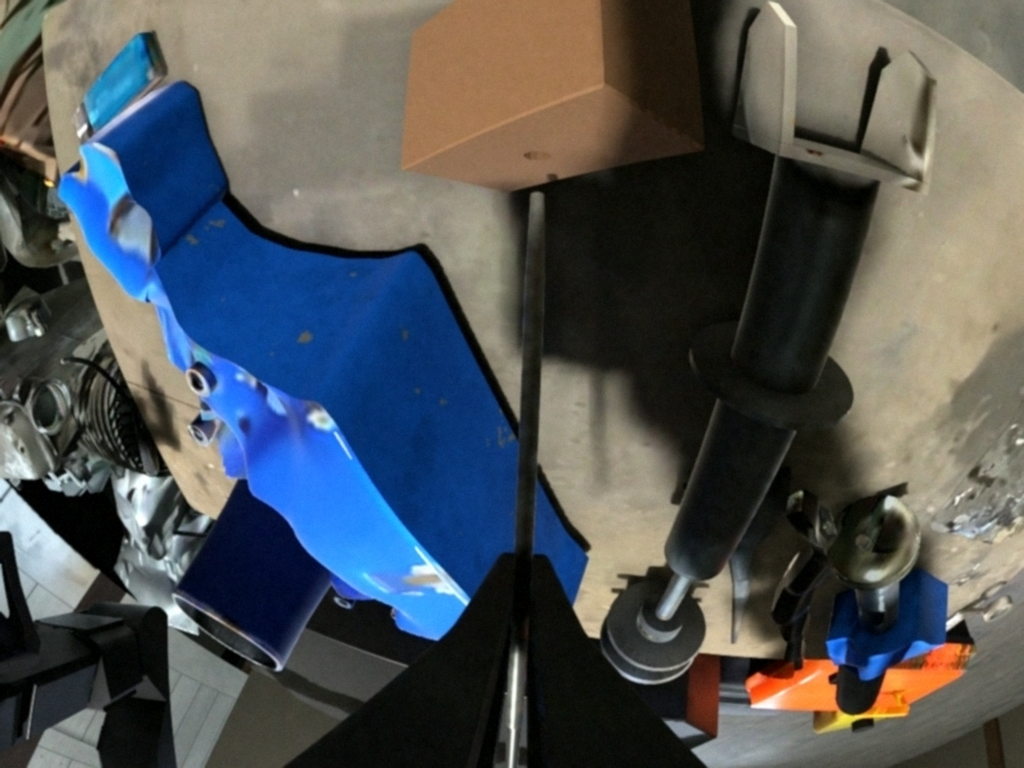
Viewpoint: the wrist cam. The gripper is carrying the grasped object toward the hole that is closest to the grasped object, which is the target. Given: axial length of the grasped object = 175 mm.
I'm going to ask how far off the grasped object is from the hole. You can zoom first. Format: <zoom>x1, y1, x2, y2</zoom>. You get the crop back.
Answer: <zoom>430, 100, 660, 330</zoom>
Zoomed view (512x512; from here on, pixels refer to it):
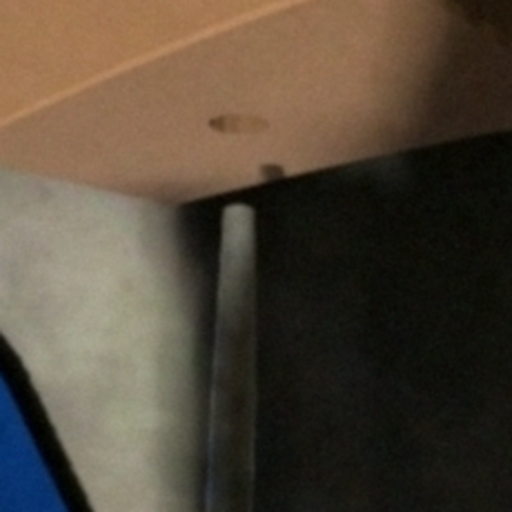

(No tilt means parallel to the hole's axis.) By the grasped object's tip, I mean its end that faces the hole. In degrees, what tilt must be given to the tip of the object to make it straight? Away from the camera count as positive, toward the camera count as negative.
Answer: -6°

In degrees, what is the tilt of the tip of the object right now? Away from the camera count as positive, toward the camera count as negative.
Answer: +6°

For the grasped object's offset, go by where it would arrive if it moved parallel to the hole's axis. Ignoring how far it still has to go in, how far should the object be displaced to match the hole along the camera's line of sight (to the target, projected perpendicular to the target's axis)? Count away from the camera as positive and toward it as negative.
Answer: -2.5 mm

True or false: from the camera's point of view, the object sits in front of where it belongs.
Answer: False

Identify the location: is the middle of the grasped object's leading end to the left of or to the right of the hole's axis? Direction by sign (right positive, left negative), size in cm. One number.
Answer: +0.02

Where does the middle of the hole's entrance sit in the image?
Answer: (239, 124)

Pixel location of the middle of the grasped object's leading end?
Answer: (239, 210)

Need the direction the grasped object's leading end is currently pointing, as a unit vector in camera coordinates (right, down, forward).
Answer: [0.04, -1.00, -0.03]

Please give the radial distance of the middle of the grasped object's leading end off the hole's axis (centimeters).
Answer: 0.25 cm
